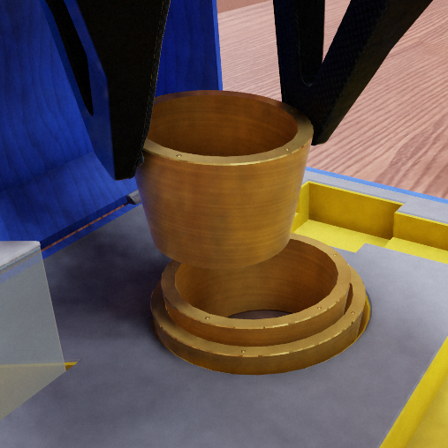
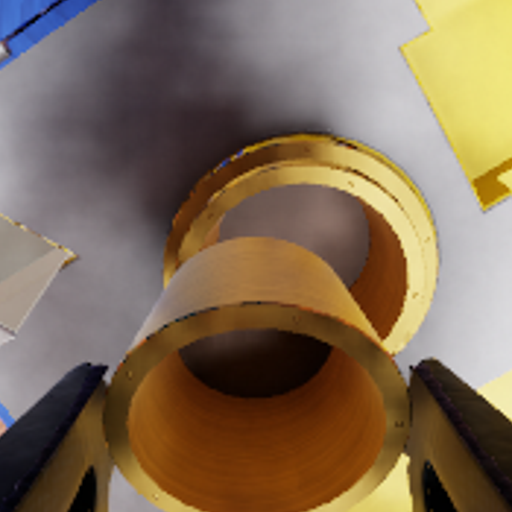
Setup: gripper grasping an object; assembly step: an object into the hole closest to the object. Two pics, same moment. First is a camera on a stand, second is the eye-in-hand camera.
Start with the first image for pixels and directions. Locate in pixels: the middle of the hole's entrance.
(258, 273)
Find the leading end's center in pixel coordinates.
(222, 232)
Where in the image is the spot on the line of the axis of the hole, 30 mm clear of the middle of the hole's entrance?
(254, 173)
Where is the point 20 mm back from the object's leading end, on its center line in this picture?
(221, 162)
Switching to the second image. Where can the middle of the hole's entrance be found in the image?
(301, 288)
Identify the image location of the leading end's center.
(254, 323)
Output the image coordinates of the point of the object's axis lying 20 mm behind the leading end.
(256, 392)
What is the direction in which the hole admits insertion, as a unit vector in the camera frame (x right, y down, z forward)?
[0.04, -0.29, 0.96]
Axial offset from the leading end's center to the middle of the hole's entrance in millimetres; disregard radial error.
15.1 mm
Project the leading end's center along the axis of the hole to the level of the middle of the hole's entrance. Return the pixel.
(254, 287)
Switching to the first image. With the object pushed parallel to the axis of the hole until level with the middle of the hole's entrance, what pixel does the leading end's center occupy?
(225, 282)
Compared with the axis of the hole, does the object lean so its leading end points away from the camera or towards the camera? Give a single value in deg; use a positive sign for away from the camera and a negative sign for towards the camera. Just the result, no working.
3
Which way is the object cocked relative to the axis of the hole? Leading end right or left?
Left
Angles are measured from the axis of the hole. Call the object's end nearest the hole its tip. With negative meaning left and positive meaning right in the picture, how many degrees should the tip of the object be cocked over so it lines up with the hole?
2°
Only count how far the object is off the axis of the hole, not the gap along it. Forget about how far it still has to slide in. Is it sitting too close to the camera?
Yes
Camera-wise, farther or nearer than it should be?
Nearer
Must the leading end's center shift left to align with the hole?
No
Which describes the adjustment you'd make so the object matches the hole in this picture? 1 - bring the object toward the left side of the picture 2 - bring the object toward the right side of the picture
2
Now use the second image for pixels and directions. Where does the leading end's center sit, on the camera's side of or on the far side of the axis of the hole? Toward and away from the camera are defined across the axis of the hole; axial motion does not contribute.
Camera's side
